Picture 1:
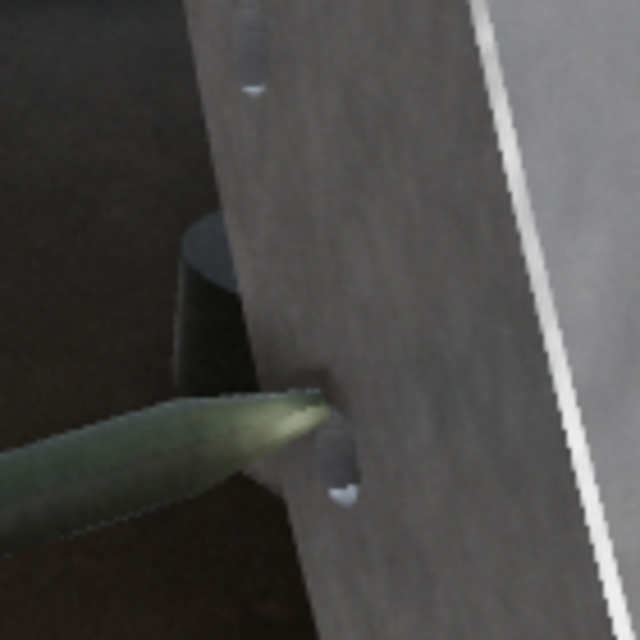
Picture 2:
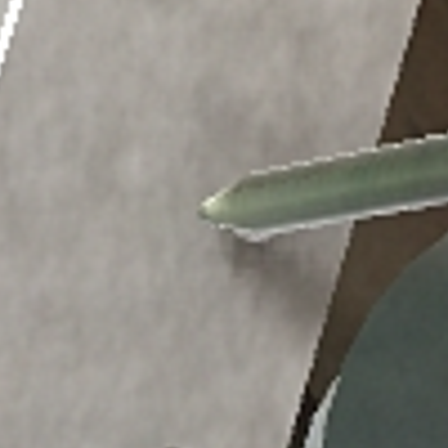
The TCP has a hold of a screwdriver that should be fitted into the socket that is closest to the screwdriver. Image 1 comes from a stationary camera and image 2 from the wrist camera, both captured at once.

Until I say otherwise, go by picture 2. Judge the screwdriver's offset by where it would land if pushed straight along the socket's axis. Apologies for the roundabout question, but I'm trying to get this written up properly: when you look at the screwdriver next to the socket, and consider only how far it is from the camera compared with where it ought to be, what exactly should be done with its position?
Move it farther from the camera
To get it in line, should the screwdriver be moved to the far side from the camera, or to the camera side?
To the far side from the camera, 6 mm.
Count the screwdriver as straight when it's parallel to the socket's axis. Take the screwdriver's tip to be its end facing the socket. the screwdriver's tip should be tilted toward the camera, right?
no
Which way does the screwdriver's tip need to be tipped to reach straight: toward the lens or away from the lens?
Away from the lens, by 10°.
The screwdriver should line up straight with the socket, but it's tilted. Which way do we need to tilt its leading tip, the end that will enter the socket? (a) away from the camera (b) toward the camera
a
